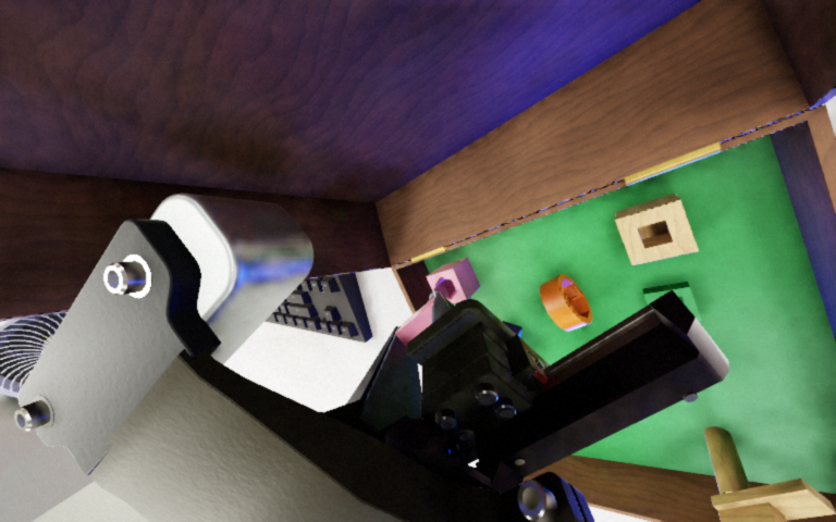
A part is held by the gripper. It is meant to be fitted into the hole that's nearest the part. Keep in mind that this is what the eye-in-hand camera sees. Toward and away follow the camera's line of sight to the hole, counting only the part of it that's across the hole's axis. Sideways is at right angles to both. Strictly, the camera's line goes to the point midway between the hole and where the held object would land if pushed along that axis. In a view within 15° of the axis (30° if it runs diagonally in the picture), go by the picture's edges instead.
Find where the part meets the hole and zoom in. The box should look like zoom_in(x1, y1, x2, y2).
zoom_in(380, 250, 490, 360)
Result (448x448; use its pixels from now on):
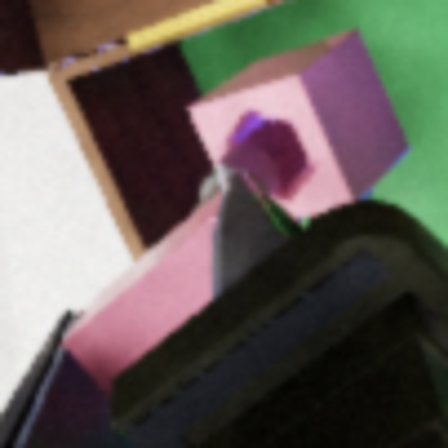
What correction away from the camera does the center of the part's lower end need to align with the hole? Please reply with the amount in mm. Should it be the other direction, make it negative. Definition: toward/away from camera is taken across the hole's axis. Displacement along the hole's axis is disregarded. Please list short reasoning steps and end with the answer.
Leading end at [247, 174], hole at [268, 156]
Gap along the axis ≈ 3.0 mm
Pushed straight in, it lands at [255, 168]
Its miss has a component of 18.2 px away from the camera
Scale that way ≈ 4.23 px/mm
Offset = 18.2 / 4.23 = 4.3 mm
=> -4.3
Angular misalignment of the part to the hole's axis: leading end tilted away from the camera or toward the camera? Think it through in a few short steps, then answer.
Leading end at [247, 174]
50 mm back along its center line: [183, 279]
If it were straight, that would be at [84, 311]
The difference has a component of 79.8 px toward the camera
At about 4.63 px/mm, that's 79.8 / 4.63 = 17.2 mm
Its back end leans asin(17.2 / 50) = 20° that way, so its leading end points away from the camera
=> away
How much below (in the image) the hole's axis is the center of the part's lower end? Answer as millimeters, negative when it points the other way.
0.1
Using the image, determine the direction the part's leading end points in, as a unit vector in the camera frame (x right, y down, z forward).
[0.26, -0.20, 0.95]
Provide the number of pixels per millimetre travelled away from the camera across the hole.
4.3
